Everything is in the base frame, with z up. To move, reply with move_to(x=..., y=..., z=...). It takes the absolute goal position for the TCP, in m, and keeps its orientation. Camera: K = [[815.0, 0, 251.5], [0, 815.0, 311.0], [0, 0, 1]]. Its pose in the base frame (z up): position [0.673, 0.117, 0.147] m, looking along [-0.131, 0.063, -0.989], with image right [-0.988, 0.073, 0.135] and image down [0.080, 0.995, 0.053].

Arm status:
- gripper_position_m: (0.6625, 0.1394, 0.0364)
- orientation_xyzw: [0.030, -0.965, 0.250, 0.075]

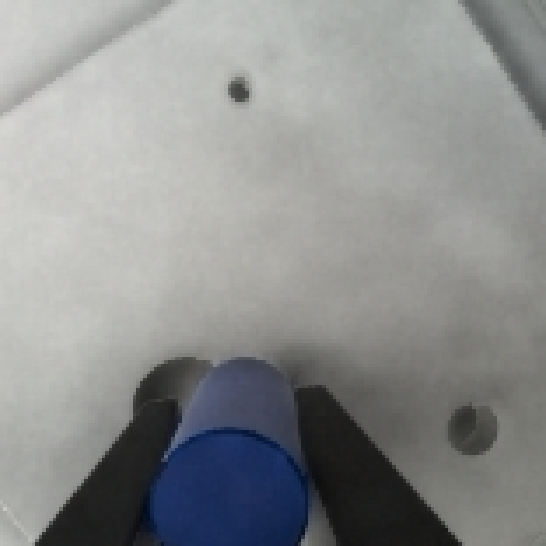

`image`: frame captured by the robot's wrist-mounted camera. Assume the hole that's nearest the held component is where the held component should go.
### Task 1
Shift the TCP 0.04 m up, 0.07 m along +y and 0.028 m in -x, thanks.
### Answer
move_to(x=0.6345, y=0.2094, z=0.0764)

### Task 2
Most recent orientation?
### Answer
[0.030, -0.965, 0.250, 0.075]

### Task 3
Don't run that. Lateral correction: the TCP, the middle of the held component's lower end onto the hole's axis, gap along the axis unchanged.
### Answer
move_to(x=0.6716, y=0.1399, z=0.0364)
